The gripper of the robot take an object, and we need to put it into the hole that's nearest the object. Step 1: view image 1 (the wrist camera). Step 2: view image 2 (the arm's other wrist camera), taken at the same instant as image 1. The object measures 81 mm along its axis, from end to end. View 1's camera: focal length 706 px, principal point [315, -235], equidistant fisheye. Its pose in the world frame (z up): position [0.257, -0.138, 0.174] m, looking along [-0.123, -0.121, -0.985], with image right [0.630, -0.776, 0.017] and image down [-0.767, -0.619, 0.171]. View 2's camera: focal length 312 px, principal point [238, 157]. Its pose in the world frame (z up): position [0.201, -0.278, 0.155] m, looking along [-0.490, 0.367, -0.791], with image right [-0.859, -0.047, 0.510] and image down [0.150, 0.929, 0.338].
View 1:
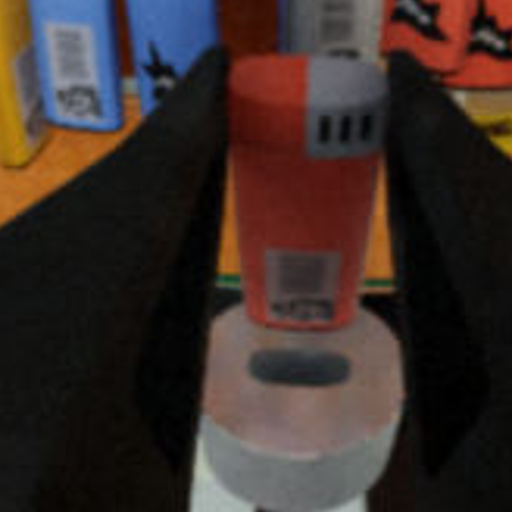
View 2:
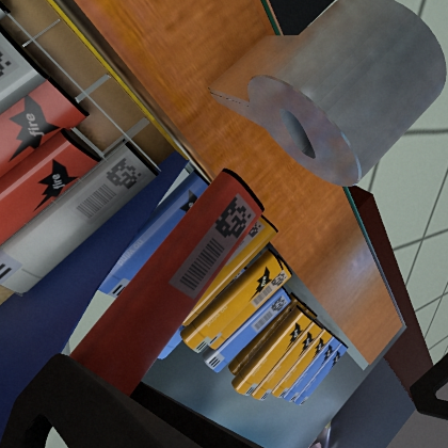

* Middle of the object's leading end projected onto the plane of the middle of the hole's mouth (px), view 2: [299, 135]
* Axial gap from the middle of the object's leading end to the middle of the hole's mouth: 29 mm
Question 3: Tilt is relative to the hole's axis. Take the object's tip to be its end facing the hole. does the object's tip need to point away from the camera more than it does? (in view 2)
no
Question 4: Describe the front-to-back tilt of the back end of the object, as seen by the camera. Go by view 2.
Leaning toward the camera
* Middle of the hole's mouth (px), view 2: [297, 134]
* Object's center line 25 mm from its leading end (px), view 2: [200, 247]
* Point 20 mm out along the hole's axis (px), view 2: [260, 171]
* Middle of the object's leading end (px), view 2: [245, 189]
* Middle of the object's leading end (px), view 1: [300, 310]
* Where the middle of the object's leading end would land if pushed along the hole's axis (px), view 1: [298, 370]
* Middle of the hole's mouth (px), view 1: [299, 367]
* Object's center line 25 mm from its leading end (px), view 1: [302, 260]
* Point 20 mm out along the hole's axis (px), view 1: [300, 327]
